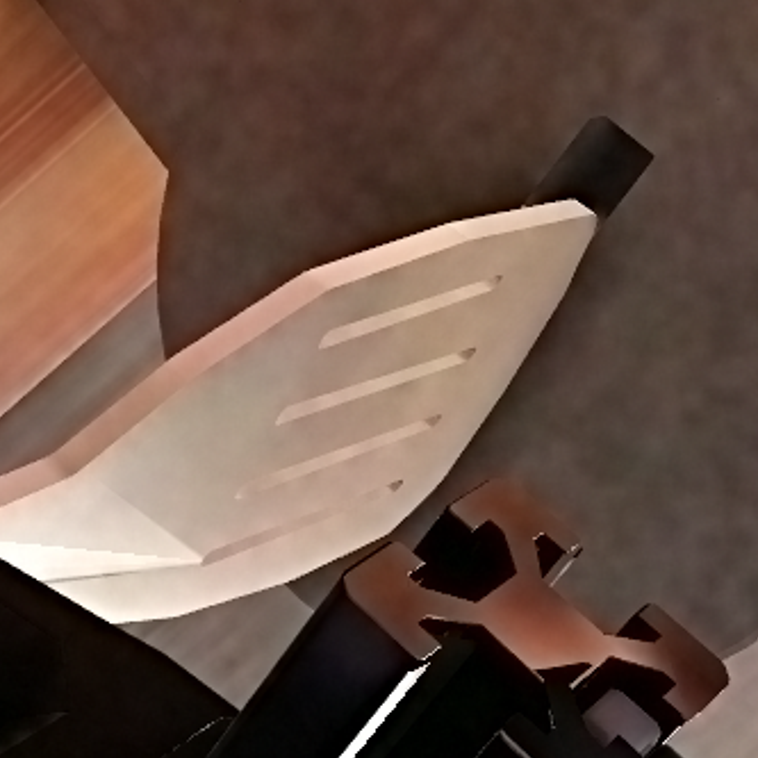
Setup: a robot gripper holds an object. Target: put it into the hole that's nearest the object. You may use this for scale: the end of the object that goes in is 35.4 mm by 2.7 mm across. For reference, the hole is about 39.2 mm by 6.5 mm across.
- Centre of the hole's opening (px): (488,311)
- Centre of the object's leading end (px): (508,363)
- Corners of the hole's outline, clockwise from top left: (595,106), (655,156), (393,494), (343,446)
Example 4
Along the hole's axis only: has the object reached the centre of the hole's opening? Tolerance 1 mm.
Yes
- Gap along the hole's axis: 0.5 mm
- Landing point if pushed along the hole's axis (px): (510,362)
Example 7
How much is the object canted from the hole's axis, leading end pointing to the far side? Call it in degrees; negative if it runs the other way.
-1
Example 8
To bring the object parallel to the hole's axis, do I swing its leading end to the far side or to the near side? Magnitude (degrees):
Far side, 1°
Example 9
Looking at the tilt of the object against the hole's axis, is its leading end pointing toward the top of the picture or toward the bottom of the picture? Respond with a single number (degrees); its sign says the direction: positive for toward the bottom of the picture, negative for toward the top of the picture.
2
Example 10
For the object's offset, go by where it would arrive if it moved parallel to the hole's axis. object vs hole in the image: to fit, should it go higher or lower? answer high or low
high
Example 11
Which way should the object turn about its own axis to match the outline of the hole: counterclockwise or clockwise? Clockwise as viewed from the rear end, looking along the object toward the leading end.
Clockwise
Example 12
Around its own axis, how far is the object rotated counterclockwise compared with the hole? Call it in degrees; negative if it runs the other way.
6
